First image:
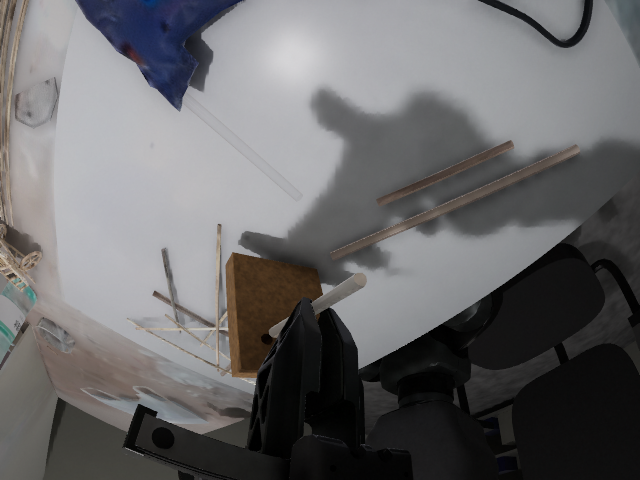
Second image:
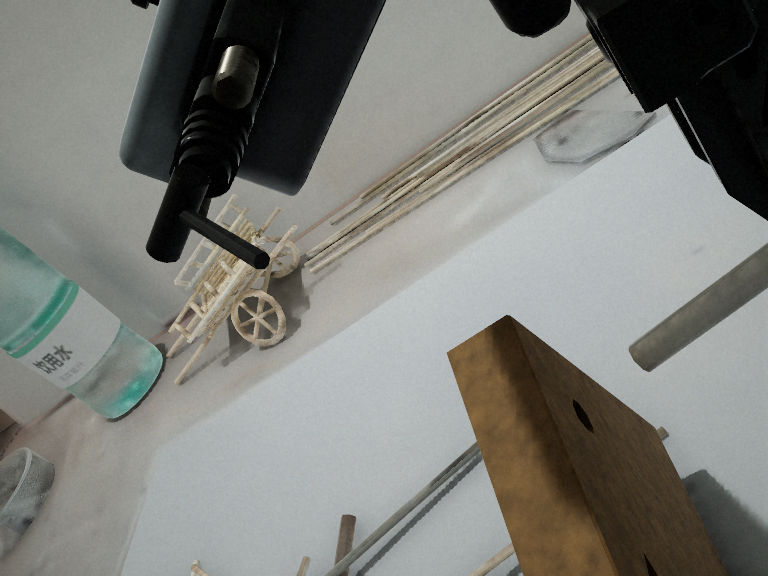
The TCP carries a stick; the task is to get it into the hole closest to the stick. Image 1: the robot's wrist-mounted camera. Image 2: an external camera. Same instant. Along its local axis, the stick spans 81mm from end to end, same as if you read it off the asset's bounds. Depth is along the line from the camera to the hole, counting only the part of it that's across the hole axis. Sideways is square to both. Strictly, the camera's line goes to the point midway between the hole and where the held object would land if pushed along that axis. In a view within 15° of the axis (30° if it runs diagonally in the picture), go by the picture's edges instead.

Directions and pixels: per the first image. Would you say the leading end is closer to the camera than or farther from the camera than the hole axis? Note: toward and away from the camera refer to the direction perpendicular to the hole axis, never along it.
Closer
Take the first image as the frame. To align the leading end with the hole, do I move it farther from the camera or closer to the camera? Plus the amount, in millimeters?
5.0 mm farther
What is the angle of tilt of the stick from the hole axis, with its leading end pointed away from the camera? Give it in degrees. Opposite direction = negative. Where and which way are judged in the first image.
+8
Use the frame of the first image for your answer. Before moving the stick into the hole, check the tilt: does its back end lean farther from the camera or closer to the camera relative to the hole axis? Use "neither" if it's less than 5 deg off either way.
Closer
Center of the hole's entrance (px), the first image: (267,339)
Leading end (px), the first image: (274,332)
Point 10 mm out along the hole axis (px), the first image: (273,332)
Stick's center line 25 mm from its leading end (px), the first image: (293,320)
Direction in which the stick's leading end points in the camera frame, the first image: [-0.53, 0.47, 0.71]
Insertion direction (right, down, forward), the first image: [-0.52, 0.62, 0.59]
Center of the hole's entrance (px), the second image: (582,416)
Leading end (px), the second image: (638,358)
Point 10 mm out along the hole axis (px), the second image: (621,394)
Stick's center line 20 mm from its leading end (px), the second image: (714,302)
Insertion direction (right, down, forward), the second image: [-0.77, 0.53, 0.35]
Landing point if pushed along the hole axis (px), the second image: (570,398)
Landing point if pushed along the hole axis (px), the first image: (262,343)
